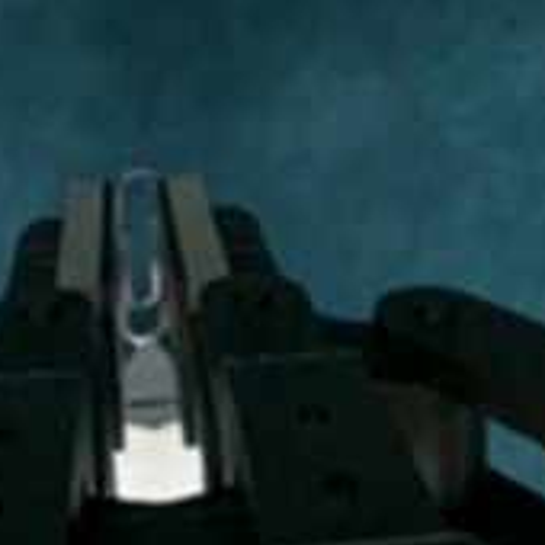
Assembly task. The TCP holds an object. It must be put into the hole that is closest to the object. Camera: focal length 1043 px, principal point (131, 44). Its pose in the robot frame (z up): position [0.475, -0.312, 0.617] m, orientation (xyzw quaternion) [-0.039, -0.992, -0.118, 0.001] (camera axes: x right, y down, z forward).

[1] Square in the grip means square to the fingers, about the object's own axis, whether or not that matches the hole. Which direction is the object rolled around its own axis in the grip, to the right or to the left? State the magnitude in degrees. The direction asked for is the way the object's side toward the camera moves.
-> Hard to tell from this view: probably between 2 deg left and 27 deg right. A closer look or another angle would help.

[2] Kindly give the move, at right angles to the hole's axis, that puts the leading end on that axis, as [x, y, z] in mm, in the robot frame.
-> [-0.3, 0.0, -6.7]

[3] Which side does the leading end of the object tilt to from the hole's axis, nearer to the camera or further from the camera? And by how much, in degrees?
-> 0 deg

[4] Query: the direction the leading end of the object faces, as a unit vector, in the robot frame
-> [0.01, 1.00, -0.01]

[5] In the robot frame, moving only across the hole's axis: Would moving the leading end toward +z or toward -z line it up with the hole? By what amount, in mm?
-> 6.7 mm -z

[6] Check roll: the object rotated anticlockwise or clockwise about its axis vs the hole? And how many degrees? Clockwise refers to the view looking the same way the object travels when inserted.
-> Hard to tell from this view: somewhere between 7 deg clockwise and 23 deg anticlockwise. I'd look again from closer, or from another side.

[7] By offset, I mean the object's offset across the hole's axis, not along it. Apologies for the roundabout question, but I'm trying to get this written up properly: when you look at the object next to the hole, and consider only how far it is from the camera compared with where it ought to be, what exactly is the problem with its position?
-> It's too close to the camera

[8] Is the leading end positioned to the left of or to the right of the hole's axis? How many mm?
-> 0.4 mm left

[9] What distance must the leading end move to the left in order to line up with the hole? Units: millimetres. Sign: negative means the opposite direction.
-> -0.4
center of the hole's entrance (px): (153, 402)
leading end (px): (145, 343)
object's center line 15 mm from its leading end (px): (139, 255)
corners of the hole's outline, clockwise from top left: (127, 401), (178, 397), (179, 404), (127, 408)
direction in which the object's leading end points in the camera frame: [0.06, 0.97, 0.24]
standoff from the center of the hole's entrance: 14.8 mm
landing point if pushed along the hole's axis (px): (152, 426)
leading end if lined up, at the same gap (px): (146, 322)
